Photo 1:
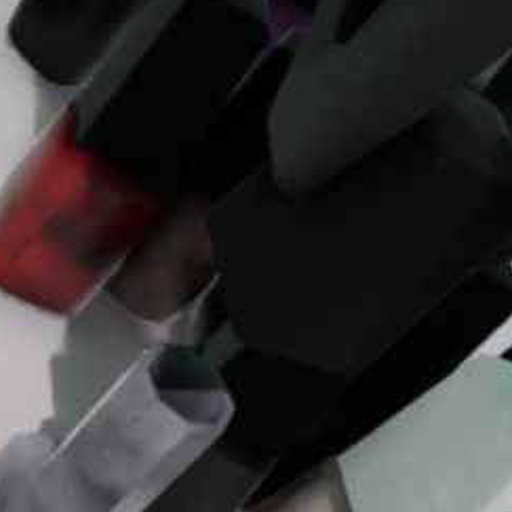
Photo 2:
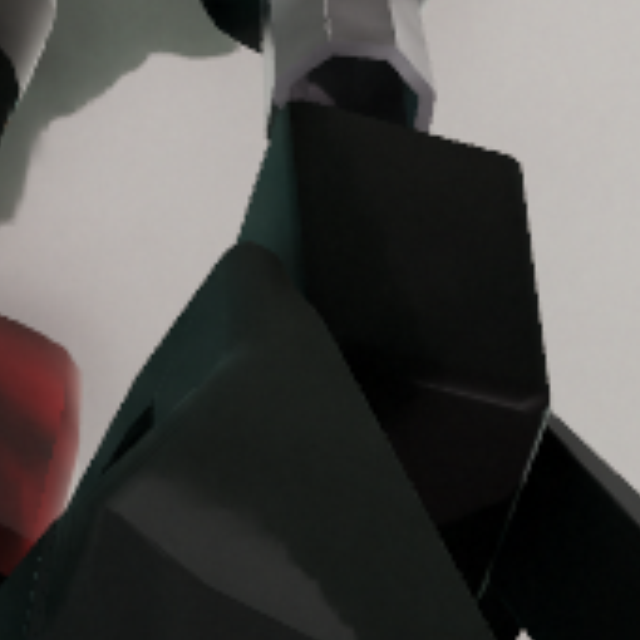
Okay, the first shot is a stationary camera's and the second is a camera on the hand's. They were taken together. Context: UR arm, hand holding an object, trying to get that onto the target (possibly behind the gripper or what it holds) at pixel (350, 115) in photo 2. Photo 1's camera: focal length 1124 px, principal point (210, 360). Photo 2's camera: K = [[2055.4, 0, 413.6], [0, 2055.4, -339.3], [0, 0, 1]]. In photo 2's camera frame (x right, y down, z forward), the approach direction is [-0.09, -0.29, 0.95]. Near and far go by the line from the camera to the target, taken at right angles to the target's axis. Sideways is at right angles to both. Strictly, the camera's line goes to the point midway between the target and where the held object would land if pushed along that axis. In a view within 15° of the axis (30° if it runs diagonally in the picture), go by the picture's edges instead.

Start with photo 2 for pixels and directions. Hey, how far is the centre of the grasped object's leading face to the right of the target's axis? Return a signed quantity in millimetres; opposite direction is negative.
0.2

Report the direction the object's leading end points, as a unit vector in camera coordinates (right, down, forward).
[-0.07, -0.22, 0.97]

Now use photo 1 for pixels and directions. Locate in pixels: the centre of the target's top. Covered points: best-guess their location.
(187, 387)

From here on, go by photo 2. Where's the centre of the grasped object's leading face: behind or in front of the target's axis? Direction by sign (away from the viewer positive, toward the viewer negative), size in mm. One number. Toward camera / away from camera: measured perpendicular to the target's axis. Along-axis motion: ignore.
-0.5

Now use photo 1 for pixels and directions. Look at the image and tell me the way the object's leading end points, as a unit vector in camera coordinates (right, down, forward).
[-0.61, 0.52, 0.59]

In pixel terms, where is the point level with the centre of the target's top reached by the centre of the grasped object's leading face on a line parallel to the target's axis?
(188, 390)

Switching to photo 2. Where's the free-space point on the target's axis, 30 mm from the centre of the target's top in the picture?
(375, 323)

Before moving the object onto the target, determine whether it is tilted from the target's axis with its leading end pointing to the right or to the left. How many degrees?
0°

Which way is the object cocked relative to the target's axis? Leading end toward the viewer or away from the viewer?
Away

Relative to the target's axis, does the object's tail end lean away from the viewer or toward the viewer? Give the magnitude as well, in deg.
5° toward

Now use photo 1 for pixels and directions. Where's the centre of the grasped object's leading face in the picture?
(280, 294)

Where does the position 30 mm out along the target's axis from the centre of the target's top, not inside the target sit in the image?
(331, 237)

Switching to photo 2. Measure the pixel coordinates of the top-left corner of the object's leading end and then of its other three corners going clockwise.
(284, 94), (528, 159), (448, 380), (209, 320)

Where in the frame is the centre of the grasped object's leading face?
(368, 240)

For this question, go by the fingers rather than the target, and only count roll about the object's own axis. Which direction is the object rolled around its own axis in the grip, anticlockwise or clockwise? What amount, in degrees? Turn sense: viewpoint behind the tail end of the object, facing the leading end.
15° anticlockwise

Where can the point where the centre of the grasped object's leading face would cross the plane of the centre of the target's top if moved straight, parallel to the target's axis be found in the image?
(352, 110)
